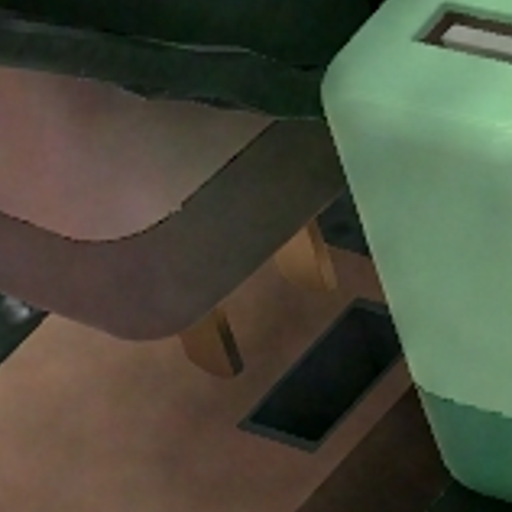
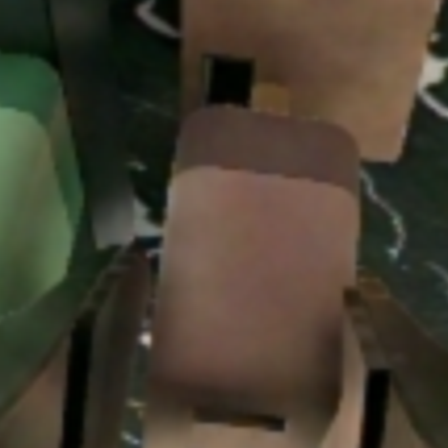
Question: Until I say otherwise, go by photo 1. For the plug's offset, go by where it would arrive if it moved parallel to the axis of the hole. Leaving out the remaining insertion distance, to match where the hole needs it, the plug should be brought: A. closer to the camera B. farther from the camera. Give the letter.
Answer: A

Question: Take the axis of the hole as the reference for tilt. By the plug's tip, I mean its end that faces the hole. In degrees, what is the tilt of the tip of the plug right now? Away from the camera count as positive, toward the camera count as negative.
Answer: -2°

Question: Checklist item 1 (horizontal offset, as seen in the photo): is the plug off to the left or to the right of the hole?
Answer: Left

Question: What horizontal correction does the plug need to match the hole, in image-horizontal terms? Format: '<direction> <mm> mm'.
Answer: right 4 mm

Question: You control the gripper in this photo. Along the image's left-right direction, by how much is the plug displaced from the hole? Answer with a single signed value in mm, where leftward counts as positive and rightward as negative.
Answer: +4 mm

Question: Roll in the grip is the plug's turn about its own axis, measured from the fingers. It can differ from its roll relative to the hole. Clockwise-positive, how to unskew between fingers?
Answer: -6°

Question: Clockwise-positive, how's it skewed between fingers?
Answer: +6°

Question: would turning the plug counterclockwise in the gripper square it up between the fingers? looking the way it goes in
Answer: yes

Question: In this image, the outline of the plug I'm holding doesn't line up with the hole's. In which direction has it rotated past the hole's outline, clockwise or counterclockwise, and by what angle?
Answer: Clockwise, 4°.

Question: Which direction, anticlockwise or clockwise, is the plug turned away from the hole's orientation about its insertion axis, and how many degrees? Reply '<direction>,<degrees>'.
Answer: clockwise,4

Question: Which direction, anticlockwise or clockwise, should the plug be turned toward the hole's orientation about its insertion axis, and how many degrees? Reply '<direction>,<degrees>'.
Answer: anticlockwise,4
